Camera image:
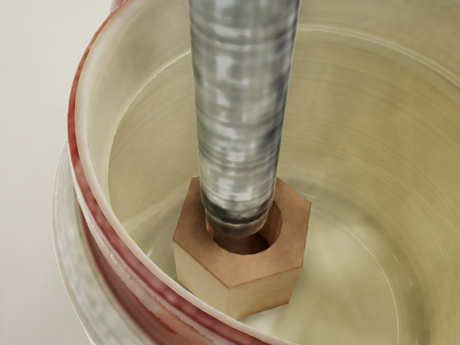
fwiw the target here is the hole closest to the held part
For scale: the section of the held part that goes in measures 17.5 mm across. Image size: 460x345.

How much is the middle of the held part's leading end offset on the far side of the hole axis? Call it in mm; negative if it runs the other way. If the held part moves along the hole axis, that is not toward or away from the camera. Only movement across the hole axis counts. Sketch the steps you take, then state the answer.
Leading end at [236, 214], hole at [244, 219]
Gap along the axis ≈ 0.9 mm
Pushed straight in, it lands at [236, 216]
Its miss has a component of 2.4 px farther from the camera
Scale that way ≈ 3.42 px/mm
Offset = 2.4 / 3.42 = 0.7 mm
=> 0.7
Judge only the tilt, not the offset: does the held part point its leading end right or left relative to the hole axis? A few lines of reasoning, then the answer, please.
Leading end at [236, 214]
50 mm back along its center line: [241, 61]
If it were straight, that would be at [249, 71]
The difference has a component of 9.2 px left
At about 5.76 px/mm, that's 9.2 / 5.76 = 1.6 mm
Its top leans asin(1.6 / 50) = 2° that way, so its leading end points right
=> right
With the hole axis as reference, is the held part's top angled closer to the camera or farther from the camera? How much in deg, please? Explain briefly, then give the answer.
If it were straight, the held part would be seen about 30° from end-on
It's seen about 32° from end-on
Its top leans 32 - 30 = 2° farther from the camera, so its leading end points closer to the camera
=> farther, 2°
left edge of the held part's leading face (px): [206, 211]
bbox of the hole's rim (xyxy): [205, 187, 282, 254]
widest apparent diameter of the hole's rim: 77 px
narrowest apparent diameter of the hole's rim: 67 px
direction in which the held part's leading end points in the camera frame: [-0.01, 0.60, 0.80]
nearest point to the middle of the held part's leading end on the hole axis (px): [244, 217]
